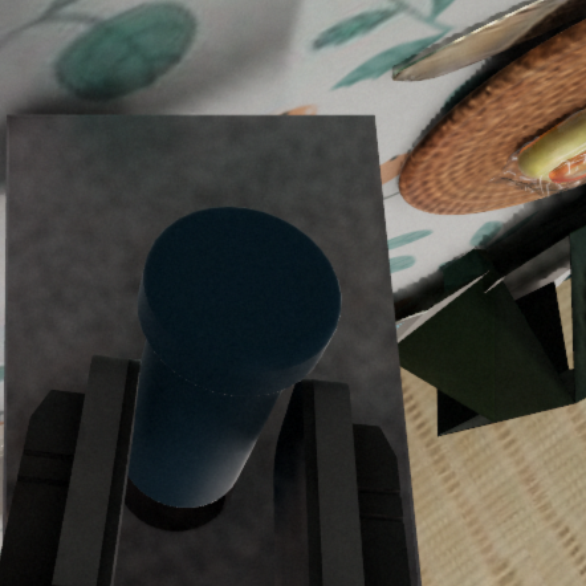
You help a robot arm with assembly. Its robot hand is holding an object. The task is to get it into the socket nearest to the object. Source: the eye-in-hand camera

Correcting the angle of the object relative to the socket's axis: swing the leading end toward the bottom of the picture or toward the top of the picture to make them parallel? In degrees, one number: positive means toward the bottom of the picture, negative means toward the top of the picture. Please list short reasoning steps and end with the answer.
Leading end at (181, 452)
30 mm back along its center line: (217, 356)
If it were straight, that would be at (193, 409)
The difference has a component of 56.7 px toward the top of the picture
At about 6.67 px/mm, that's 56.7 / 6.67 = 8.5 mm
Its tail end leans asin(8.5 / 30) = 16° that way, so its leading end points toward the bottom of the picture
=> -16
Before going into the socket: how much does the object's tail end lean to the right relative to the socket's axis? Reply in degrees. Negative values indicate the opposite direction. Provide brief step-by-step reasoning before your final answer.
Leading end at (181, 452)
30 mm back along its center line: (217, 356)
If it were straight, that would be at (193, 409)
The difference has a component of 24.8 px to the right
At about 6.91 px/mm, that's 24.8 / 6.91 = 3.6 mm
Its tail end leans asin(3.6 / 30) = 7° that way, so its leading end points to the left
=> 7
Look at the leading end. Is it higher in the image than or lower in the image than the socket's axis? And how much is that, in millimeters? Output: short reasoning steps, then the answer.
Leading end at (181, 452), socket at (175, 470)
Gap along the axis ≈ 15.1 mm
Pushed straight in, it lands at (176, 468)
Its miss has a component of 1.6 px toward the top of the picture
Scale that way ≈ 5.24 px/mm
Offset = 1.6 / 5.24 = 0.3 mm
=> higher, 0.3 mm
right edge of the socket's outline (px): (237, 470)
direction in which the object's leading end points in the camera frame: [-0.18, 0.51, 0.84]
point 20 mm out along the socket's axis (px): (182, 448)
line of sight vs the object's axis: 30°
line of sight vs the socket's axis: 11°
